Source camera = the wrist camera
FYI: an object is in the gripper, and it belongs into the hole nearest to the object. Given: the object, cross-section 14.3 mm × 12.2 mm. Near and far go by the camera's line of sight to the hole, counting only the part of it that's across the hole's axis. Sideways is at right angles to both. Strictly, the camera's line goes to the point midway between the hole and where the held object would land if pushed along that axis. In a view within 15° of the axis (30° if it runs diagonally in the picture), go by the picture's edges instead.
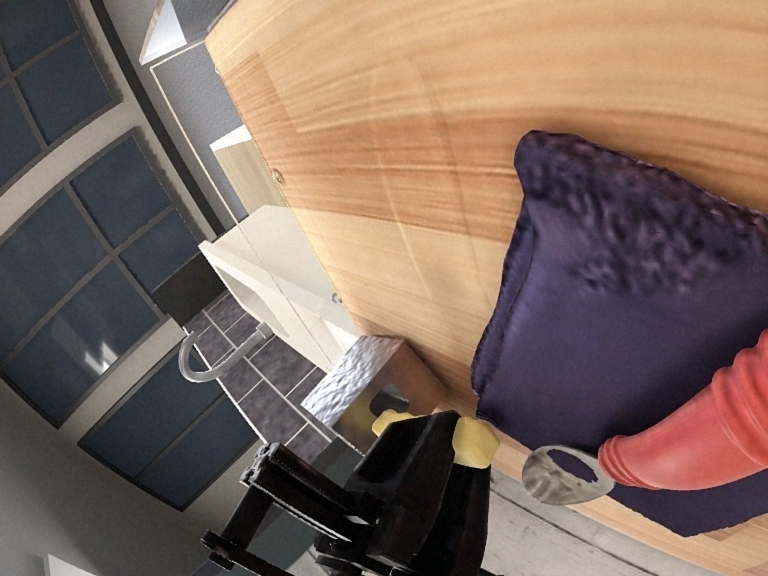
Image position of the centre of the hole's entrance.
(389, 405)

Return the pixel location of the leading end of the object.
(386, 427)

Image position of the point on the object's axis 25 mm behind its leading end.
(425, 435)

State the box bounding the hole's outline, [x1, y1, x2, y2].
[369, 384, 409, 426]

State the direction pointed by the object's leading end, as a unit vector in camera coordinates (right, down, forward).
[-0.54, 0.20, 0.82]

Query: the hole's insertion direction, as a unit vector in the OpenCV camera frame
[-0.49, 0.06, 0.87]

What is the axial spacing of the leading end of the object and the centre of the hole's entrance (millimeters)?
3.3

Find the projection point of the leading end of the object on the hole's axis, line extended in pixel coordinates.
(393, 407)

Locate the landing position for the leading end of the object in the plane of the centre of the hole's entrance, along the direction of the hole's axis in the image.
(382, 425)

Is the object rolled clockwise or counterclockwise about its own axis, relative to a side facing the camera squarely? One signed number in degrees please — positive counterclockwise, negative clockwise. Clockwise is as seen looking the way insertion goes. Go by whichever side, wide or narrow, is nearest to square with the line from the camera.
-27.7

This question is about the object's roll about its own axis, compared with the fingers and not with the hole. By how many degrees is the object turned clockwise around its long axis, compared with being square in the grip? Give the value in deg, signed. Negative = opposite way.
3.9

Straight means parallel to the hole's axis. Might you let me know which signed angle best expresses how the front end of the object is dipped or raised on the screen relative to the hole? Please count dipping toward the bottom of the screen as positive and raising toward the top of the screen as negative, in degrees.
+9.2°

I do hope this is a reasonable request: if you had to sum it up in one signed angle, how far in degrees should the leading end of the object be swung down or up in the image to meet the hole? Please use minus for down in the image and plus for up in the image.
+9.2°
